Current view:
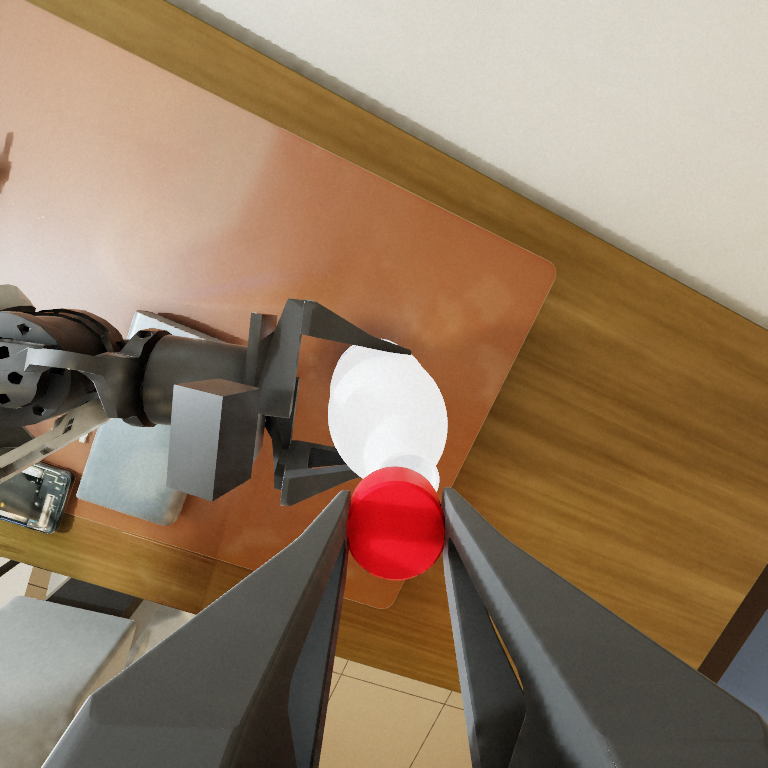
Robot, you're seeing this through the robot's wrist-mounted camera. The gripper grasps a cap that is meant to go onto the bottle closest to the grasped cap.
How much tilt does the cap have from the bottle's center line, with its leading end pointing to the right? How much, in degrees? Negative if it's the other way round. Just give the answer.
3

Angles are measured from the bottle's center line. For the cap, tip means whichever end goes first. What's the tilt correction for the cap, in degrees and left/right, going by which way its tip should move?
3° left

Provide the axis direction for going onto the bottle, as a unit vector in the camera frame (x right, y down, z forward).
[-0.08, -0.18, 0.98]

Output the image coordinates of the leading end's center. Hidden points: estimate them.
(394, 510)

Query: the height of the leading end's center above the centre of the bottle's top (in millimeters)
13.9 mm

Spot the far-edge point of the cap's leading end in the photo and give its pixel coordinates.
(405, 553)

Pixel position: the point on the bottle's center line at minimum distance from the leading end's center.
(413, 500)

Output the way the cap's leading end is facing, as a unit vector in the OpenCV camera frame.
[0.01, -0.05, 1.00]

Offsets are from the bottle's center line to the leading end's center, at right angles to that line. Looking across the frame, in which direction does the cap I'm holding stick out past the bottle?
To the left.

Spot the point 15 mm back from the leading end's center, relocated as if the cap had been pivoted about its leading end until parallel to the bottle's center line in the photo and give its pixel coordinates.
(400, 537)

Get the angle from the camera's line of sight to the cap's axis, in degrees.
23°

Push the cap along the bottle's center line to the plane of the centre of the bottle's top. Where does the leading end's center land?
(391, 491)

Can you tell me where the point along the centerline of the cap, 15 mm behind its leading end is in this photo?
(396, 531)

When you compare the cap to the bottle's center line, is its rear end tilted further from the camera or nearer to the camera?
nearer

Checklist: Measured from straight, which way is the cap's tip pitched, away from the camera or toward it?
The tip is pitched 8° away from the camera.

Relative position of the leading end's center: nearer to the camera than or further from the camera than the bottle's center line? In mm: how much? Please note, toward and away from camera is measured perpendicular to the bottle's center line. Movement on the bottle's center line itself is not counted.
further, 2.0 mm

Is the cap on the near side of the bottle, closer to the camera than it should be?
No
